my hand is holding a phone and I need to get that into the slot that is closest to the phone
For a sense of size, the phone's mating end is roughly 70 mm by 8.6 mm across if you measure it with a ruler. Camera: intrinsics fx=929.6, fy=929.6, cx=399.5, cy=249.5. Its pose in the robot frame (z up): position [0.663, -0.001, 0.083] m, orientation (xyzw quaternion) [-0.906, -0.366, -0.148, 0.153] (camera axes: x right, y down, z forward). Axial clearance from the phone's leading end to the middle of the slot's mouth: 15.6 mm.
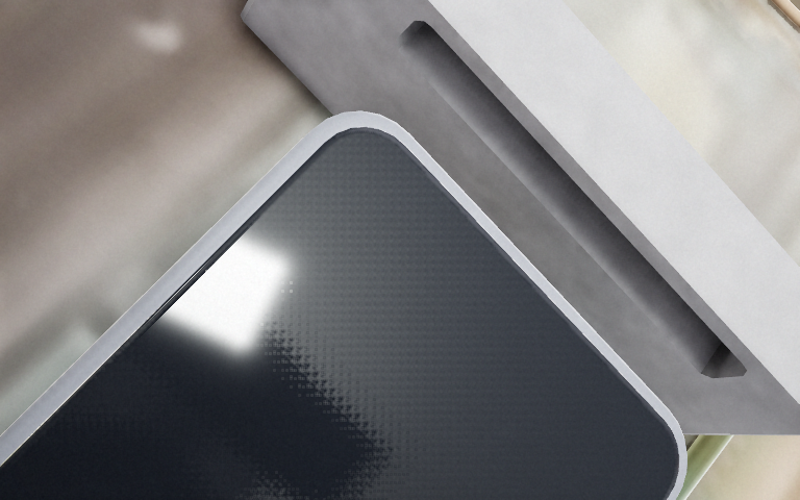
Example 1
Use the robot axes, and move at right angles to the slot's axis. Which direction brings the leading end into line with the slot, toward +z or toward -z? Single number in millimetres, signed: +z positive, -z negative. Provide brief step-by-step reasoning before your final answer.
Move to the right ≈ -1.9 mm, along [0.95, 0.00, 0.30]
Move away from the viewer ≈ 5.8 mm, along [0.30, 0.00, -0.95]
z: -1.9 × 0.3 + 5.8 × -0.95 = -6.1 mm
So: -6.1

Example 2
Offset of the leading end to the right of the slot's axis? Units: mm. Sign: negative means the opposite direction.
+1.9

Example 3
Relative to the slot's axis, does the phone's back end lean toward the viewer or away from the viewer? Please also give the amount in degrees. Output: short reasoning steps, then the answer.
If it were straight, the phone would be seen about 63° from end-on
It's seen about 68° from end-on
Its back end leans 68 - 63 = 5° away from the viewer, so its leading end points toward the viewer
So: Away, 5°

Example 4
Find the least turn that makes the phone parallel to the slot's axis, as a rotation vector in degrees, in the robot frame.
[-5, 0, 0]

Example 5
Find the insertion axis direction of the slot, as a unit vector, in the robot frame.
[0.00, 1.00, 0.00]

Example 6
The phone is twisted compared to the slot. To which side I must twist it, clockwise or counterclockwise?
Counterclockwise

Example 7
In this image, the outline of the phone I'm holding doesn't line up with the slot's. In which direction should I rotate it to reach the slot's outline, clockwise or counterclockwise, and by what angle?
Counterclockwise, 2°.

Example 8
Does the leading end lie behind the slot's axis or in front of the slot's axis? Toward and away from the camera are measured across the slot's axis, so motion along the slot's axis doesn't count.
In front

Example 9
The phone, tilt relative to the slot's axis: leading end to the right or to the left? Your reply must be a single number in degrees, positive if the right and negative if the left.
+1

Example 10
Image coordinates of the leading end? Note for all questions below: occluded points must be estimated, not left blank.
(535, 278)

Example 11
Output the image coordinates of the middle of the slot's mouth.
(573, 210)

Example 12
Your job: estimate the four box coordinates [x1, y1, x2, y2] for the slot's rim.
[391, 14, 753, 378]

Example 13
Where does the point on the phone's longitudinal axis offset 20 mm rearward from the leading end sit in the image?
(442, 388)

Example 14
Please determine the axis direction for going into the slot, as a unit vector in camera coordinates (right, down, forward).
[0.62, -0.68, 0.39]

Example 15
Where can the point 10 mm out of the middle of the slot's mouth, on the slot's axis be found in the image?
(535, 256)

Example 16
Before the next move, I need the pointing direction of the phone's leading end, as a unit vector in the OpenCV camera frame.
[0.65, -0.70, 0.31]

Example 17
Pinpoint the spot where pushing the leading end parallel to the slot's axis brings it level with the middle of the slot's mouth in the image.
(597, 201)

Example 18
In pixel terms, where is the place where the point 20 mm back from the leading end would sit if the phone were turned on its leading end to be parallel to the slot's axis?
(447, 387)

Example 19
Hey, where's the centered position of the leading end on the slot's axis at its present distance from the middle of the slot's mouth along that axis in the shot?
(512, 284)
